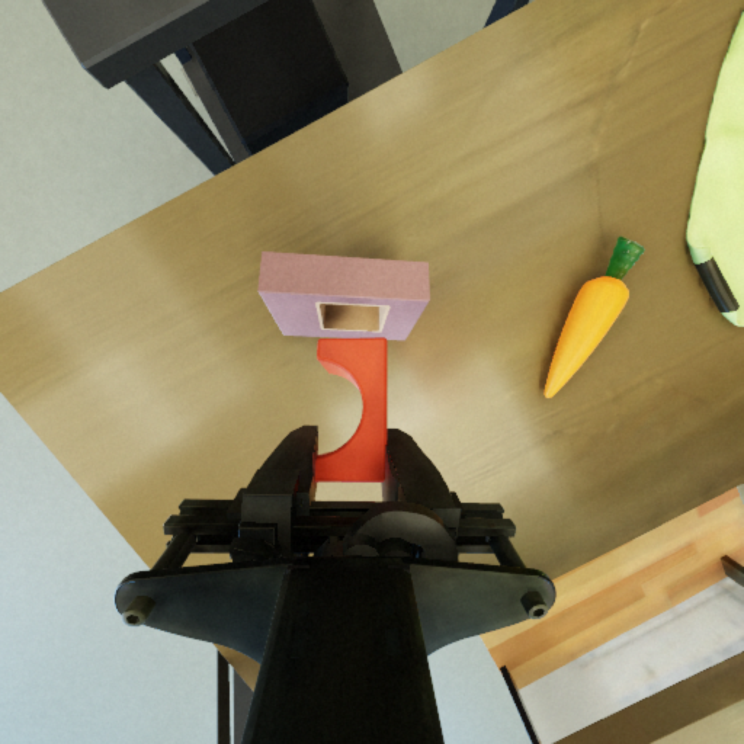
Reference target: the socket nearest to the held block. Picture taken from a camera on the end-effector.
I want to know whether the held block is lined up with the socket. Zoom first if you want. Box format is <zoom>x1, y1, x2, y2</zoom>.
<zoom>210, 160, 590, 540</zoom>
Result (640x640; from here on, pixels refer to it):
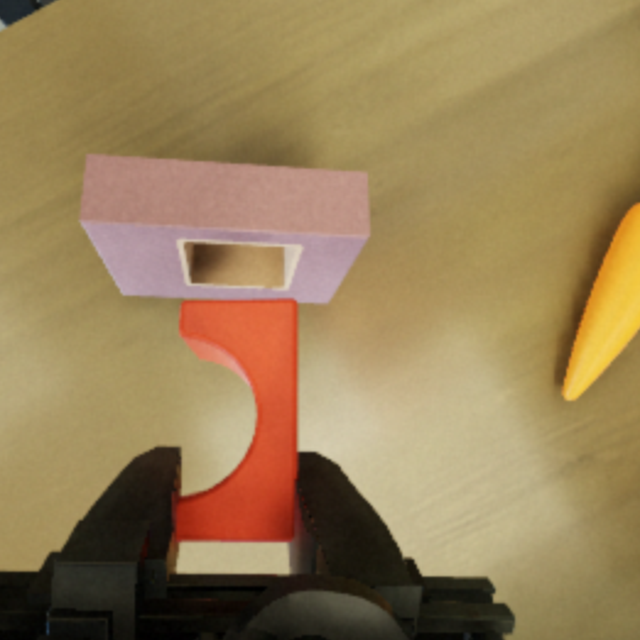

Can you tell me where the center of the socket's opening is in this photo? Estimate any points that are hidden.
[238, 267]

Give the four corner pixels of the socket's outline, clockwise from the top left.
[182, 241], [297, 247], [283, 288], [190, 283]

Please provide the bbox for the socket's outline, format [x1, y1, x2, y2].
[182, 241, 297, 288]

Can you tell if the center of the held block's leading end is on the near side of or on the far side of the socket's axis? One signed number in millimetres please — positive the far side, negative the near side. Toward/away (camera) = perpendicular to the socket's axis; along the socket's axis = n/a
-21.2

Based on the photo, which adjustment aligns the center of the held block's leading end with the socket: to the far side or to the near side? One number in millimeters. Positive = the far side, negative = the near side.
21.2

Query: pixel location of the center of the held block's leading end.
[243, 315]

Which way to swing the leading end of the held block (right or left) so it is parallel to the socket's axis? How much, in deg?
right, 0.9 deg

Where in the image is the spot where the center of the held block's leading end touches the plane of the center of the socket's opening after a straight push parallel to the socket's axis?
[245, 238]

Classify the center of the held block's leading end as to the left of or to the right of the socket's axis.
right

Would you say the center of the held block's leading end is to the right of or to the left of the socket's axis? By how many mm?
right, 1.8 mm

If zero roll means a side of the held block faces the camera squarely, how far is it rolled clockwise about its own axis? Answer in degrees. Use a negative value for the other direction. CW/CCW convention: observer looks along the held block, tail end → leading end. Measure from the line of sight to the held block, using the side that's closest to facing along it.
-5.0

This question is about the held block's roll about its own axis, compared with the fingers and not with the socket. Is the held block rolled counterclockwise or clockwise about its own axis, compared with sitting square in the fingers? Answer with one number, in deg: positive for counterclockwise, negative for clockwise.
6.1

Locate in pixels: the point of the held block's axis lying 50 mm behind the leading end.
[241, 499]

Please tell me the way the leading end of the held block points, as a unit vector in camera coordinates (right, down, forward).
[0.00, -0.98, 0.21]

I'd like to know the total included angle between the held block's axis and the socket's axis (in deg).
1.3 deg
